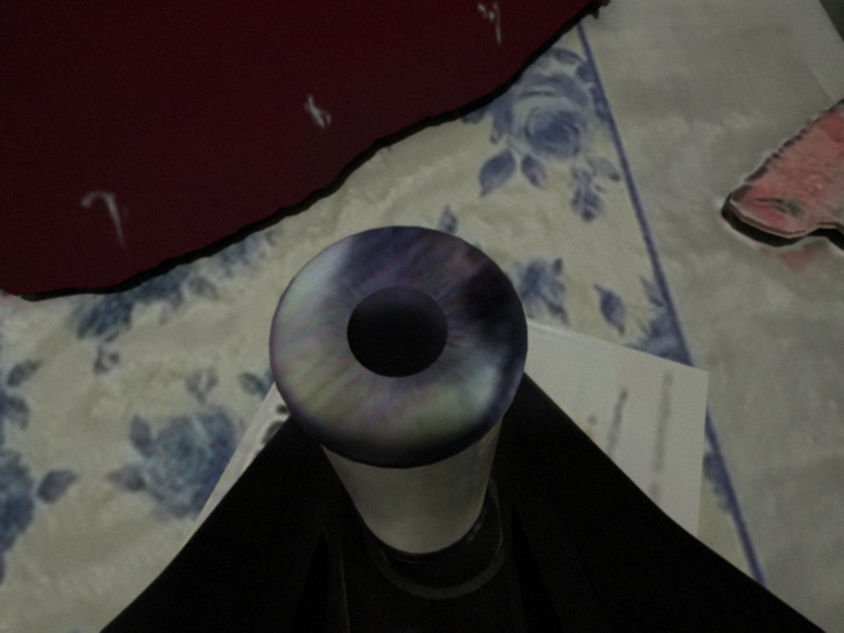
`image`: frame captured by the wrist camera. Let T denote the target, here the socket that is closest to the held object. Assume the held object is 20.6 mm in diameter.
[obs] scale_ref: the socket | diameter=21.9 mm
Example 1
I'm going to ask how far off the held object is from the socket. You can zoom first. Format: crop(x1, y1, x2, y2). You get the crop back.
crop(150, 233, 550, 633)
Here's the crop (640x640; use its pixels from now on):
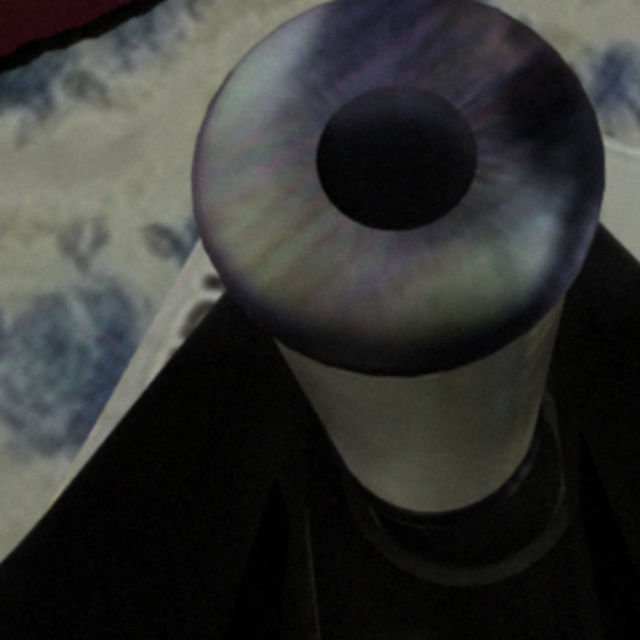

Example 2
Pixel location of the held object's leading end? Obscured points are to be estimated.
[435, 417]

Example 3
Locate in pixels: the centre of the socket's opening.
[462, 452]

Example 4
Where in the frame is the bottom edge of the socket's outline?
[463, 568]

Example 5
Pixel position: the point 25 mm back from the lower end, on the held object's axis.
[424, 346]

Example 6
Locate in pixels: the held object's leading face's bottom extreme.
[434, 529]

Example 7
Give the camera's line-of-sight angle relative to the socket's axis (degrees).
8

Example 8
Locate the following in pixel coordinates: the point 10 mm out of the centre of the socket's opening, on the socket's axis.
[461, 437]

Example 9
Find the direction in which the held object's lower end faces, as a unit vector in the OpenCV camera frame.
[0.03, 0.45, 0.89]

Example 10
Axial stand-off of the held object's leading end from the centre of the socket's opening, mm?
Unclear when looking along the axis: roughly 2 to 15 mm. A side view would settle it.

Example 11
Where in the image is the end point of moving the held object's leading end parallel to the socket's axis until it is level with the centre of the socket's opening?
[437, 430]

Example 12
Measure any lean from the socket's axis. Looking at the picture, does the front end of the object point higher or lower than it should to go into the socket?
lower

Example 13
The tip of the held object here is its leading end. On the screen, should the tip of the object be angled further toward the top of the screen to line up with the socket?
Yes

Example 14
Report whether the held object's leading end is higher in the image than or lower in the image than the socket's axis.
Higher
